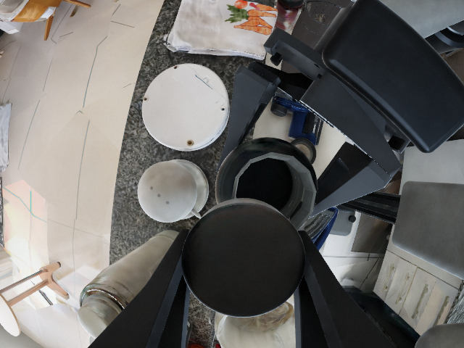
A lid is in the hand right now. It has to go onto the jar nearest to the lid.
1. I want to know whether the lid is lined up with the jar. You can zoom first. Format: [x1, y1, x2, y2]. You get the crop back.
[100, 98, 350, 348]
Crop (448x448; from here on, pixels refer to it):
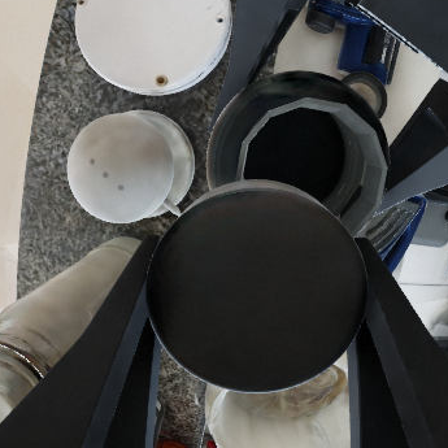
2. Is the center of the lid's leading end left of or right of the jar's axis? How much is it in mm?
left, 15.0 mm
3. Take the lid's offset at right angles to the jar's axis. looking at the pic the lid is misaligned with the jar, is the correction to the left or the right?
to the right
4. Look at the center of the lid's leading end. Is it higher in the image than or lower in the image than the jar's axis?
lower
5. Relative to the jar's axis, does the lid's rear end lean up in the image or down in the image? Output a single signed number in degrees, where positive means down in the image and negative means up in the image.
-1
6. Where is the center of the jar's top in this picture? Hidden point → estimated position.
(313, 175)
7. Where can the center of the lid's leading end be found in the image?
(256, 272)
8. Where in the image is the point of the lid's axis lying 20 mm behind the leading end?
(258, 302)
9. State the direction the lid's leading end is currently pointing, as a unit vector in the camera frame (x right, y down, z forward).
[0.02, 0.01, 1.00]
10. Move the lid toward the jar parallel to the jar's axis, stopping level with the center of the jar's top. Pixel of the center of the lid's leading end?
(256, 260)
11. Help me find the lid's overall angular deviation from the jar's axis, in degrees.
2 degrees
